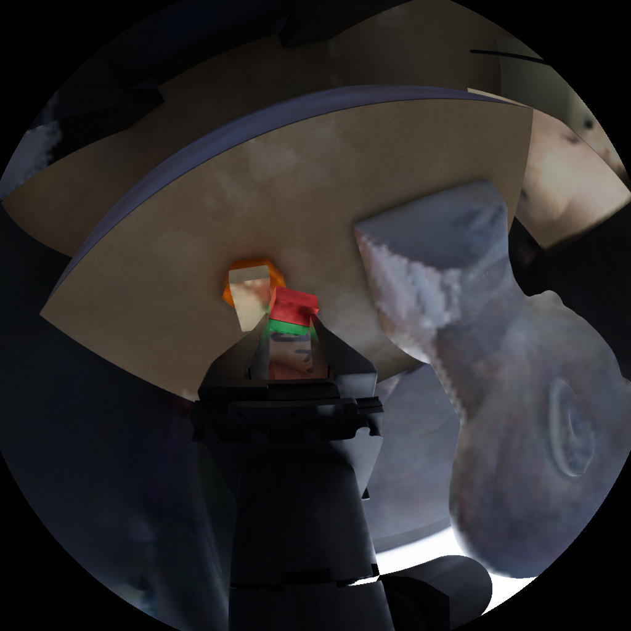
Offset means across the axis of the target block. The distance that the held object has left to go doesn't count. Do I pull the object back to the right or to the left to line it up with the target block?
left
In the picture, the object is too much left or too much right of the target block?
Too much right
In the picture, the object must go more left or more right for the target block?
More left
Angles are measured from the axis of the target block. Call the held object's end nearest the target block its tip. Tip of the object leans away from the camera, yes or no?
Yes
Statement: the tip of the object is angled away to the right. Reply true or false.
true
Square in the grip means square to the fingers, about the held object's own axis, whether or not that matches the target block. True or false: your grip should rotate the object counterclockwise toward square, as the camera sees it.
True
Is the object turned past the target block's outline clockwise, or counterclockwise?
clockwise
